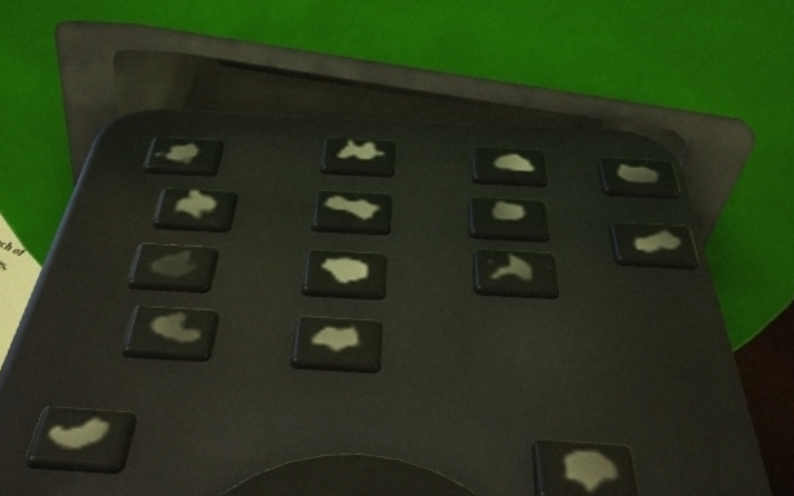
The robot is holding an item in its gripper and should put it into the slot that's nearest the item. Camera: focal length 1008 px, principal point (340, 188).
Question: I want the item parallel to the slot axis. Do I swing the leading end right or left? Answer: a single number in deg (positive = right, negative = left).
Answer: +4
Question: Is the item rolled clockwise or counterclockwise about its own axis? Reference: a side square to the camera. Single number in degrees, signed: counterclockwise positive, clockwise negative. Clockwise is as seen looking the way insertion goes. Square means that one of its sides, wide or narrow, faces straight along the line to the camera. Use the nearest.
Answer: +1
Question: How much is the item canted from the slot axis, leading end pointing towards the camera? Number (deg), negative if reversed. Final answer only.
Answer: -1
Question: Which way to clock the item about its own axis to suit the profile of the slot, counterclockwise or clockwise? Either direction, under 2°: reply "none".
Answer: clockwise
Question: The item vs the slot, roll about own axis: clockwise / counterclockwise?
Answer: counterclockwise
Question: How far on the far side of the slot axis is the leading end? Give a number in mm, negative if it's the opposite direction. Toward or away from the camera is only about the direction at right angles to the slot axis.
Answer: -0.3
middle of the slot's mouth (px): (383, 182)
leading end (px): (383, 196)
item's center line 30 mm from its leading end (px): (368, 428)
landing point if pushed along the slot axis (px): (385, 180)
